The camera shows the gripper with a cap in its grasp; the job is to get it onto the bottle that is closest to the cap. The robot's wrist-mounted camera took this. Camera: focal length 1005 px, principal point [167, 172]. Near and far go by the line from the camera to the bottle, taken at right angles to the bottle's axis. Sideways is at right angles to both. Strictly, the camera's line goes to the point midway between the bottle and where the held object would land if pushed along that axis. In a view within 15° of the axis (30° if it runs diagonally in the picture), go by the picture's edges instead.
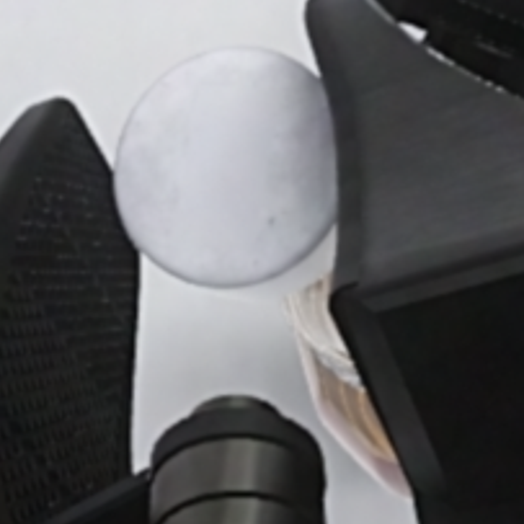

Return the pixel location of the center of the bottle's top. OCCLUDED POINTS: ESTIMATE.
[367, 271]

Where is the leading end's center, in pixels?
[255, 185]

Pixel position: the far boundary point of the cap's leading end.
[166, 133]

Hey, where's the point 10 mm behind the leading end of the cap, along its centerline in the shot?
[231, 166]

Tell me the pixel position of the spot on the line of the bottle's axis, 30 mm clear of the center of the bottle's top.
[275, 220]

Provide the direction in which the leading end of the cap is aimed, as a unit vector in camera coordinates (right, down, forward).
[0.37, 0.24, 0.90]

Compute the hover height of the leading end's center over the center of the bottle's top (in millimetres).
6.7

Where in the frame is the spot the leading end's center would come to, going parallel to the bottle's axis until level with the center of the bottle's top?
[275, 197]

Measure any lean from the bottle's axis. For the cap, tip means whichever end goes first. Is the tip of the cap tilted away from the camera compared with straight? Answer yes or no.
yes

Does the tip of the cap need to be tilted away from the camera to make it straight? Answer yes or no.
no

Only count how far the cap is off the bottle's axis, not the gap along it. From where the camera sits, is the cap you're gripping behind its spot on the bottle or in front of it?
Behind

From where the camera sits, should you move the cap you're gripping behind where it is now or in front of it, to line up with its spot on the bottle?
In front
